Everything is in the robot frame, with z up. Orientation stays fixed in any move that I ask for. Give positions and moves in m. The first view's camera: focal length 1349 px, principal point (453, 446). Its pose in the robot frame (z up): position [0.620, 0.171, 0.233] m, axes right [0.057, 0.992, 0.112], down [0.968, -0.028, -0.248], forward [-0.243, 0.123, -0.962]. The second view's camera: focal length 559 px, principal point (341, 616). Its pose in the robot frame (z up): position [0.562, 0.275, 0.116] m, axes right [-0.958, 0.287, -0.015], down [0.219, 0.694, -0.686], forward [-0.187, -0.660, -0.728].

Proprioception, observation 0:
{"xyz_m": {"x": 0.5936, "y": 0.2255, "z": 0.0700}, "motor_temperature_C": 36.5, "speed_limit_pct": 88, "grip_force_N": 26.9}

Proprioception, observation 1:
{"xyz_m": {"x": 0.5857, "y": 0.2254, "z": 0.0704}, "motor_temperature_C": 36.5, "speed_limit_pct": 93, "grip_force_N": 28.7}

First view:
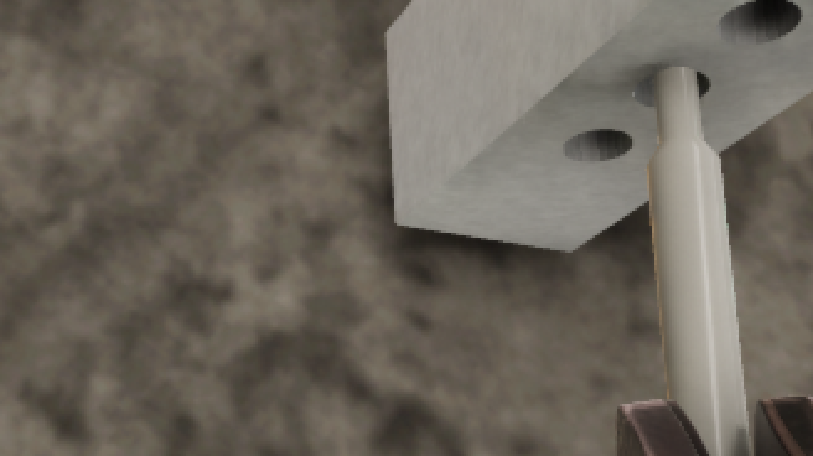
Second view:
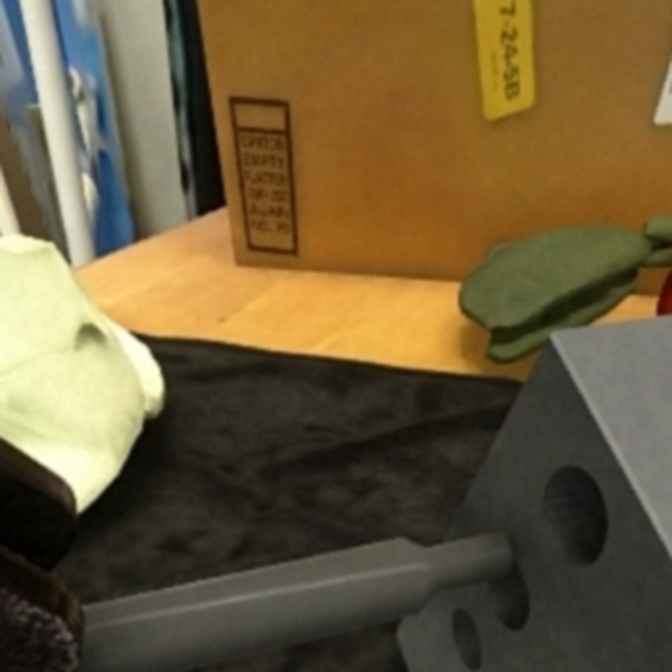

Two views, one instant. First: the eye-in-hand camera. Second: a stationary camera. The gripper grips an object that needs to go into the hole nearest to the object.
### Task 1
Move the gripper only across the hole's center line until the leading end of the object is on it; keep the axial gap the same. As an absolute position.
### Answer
{"x": 0.5857, "y": 0.2268, "z": 0.0643}

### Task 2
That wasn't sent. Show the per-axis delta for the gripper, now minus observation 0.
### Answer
{"x": -0.0079, "y": -0.0001, "z": 0.0004}

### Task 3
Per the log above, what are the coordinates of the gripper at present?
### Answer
{"x": 0.5857, "y": 0.2254, "z": 0.0704}
